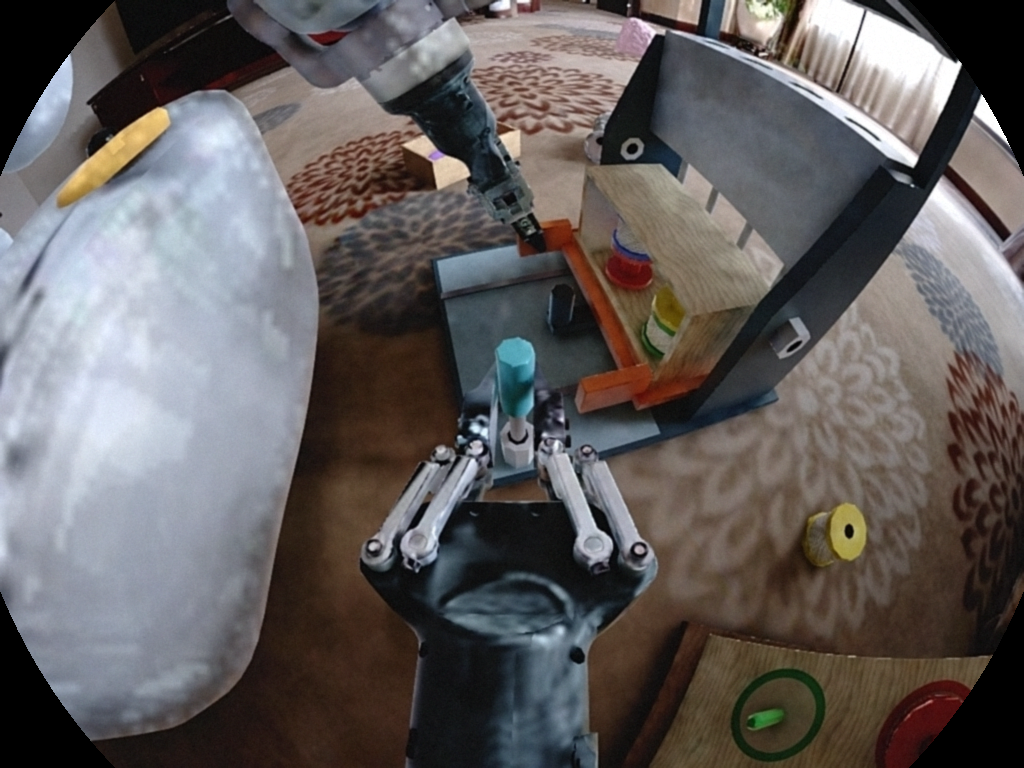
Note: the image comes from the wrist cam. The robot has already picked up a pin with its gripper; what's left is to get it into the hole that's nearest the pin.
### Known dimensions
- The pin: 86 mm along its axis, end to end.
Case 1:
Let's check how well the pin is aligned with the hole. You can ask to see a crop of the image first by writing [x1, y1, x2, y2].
[470, 370, 570, 470]
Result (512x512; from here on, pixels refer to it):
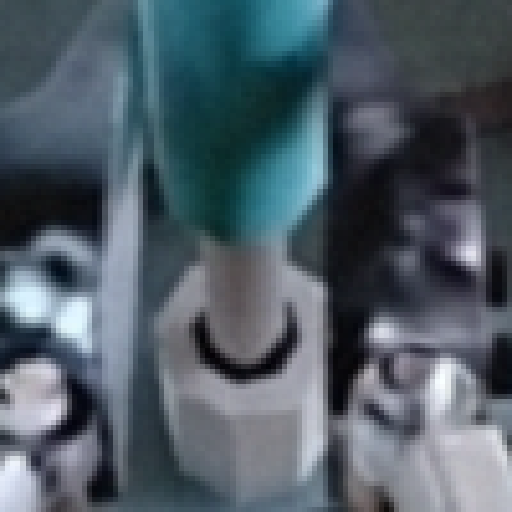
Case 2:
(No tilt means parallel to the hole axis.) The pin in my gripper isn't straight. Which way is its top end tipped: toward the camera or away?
Away from the camera.
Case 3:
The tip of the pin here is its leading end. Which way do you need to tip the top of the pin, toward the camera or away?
toward
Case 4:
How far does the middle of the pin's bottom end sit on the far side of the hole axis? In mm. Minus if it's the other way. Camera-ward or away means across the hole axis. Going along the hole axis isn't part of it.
-2.6
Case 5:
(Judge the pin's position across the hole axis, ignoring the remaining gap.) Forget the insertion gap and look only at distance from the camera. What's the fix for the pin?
Move it away from the camera.
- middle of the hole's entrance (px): (246, 333)
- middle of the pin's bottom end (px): (246, 347)
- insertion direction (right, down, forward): [0.03, 0.49, 0.87]
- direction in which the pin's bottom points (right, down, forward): [0.03, 0.58, 0.81]
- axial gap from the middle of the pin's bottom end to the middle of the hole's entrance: 1.7 mm
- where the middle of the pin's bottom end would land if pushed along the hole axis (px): (246, 352)
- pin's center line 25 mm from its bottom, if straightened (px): (243, 268)
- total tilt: 6 degrees
